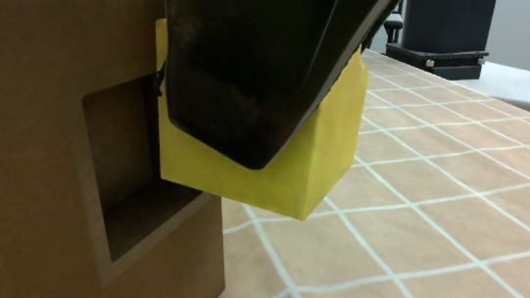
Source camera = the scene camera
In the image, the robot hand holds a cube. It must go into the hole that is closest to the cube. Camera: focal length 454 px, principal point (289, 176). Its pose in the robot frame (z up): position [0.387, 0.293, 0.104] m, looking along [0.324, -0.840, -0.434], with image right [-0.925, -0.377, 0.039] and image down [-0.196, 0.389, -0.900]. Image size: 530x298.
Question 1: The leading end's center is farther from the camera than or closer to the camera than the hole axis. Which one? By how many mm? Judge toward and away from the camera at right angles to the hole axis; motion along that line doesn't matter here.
farther, 8 mm
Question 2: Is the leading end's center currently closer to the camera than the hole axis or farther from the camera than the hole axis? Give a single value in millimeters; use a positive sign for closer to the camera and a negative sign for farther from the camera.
-8
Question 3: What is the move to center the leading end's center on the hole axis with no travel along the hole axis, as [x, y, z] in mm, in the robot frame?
[0.0, 13.8, -12.7]
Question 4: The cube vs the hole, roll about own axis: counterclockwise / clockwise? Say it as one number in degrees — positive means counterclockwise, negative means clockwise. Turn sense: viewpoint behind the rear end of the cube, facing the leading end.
-1
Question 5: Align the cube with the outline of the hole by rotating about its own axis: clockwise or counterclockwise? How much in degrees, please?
counterclockwise, 1°
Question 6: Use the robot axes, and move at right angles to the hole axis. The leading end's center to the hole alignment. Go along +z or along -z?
-z
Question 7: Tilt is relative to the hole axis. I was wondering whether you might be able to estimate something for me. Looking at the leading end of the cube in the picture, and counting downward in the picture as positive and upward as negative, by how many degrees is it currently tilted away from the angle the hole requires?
-4°
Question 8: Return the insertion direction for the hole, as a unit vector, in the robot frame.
[1.00, 0.00, 0.00]
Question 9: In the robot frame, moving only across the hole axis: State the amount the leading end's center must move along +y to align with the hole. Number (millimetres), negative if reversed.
14
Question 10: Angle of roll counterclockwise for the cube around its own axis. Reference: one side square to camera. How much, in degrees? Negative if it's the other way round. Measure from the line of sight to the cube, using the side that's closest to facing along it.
20
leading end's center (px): (203, 89)
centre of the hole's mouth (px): (156, 155)
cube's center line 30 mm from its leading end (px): (320, 117)
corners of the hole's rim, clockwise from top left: (80, 97), (195, 57), (203, 191), (112, 266)
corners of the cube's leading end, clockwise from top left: (153, 19), (242, 6), (236, 135), (159, 181)
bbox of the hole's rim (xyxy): [80, 57, 203, 266]
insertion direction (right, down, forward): [-0.93, -0.20, 0.32]
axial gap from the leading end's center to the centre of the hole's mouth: 5 mm
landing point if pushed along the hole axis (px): (187, 86)
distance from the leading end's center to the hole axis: 19 mm
